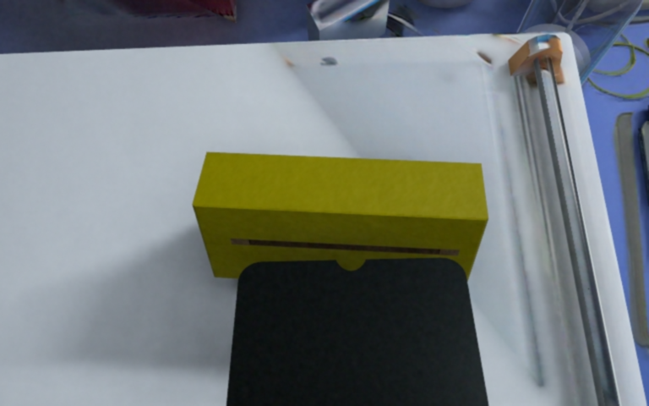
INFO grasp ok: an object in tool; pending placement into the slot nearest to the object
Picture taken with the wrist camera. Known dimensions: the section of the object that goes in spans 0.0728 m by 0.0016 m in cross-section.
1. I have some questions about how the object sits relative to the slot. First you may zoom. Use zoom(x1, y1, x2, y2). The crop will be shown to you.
zoom(200, 26, 580, 406)
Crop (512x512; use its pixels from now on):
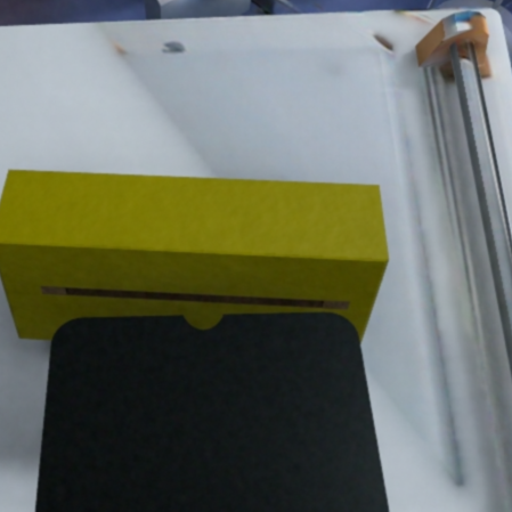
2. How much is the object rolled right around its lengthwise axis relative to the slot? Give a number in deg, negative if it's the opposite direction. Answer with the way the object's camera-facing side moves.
-1
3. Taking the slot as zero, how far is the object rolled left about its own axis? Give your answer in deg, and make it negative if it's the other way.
1
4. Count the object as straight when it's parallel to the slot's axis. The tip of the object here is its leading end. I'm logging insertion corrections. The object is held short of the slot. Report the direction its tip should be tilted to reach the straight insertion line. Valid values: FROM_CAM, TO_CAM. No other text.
FROM_CAM
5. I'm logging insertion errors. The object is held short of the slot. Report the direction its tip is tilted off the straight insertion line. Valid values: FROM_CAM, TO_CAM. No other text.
TO_CAM
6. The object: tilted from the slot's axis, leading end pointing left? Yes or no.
yes
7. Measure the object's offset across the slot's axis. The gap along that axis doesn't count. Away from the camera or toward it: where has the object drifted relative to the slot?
Toward it
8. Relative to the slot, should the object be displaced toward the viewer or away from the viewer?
Away from the viewer
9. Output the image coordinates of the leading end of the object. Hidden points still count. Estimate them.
(203,316)
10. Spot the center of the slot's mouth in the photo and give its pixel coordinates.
(193,297)
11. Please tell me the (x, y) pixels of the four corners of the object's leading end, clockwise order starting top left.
(65,317), (342,311), (341,314), (66,321)
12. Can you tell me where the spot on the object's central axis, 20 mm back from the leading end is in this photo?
(206,391)
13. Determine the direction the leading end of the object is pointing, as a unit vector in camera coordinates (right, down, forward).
[-0.01, -0.80, 0.60]
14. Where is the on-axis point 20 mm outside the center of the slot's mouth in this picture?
(189,357)
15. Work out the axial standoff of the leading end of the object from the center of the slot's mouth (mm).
24.8
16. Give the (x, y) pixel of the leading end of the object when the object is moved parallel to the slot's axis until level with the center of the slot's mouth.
(207,237)
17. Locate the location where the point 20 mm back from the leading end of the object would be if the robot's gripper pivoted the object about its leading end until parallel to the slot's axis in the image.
(199,390)
